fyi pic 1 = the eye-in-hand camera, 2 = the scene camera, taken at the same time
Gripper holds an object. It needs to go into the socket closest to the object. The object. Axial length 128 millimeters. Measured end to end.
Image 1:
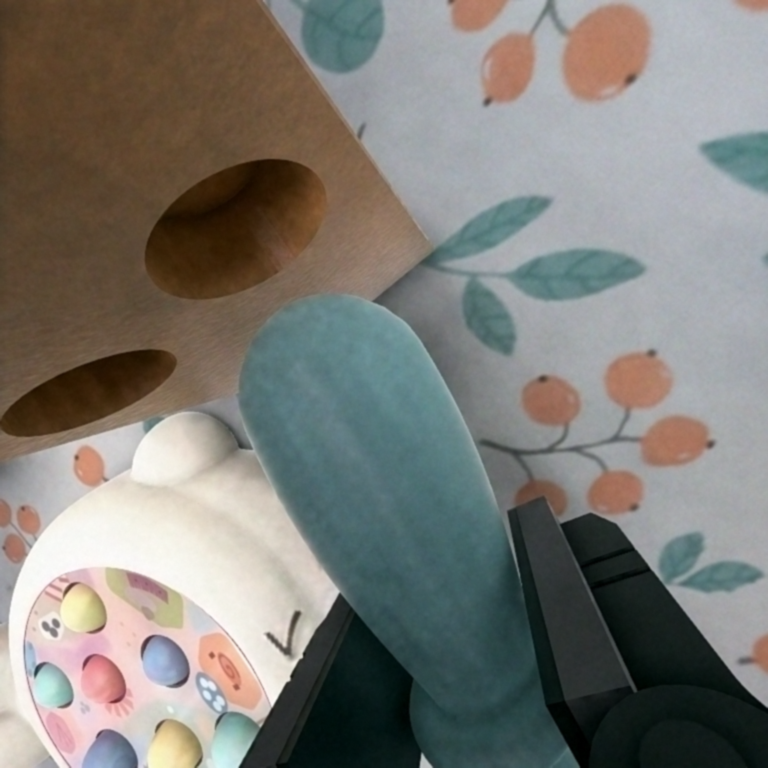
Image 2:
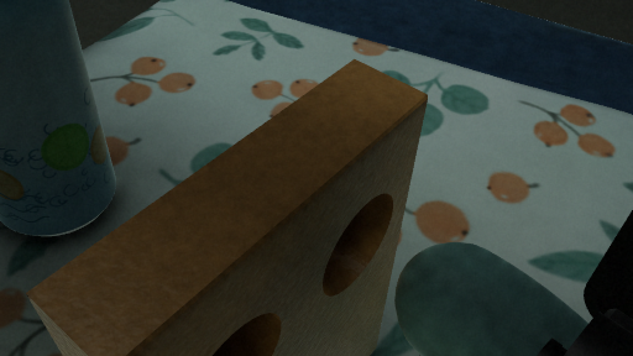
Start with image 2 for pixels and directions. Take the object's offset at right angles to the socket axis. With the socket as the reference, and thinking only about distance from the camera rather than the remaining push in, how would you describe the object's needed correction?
Further from the camera

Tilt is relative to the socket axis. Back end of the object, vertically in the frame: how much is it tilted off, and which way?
3°, down

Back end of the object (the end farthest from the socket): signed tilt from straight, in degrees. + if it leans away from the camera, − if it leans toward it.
-6°

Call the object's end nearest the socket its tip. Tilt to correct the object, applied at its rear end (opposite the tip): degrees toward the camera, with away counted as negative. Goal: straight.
-6°

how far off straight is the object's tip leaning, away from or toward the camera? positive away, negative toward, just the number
+6°

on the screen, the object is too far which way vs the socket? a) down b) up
b

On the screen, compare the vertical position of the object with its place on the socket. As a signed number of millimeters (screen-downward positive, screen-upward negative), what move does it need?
+1.9 mm

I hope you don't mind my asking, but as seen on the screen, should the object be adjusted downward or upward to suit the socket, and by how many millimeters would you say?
Downward, 1.9 mm
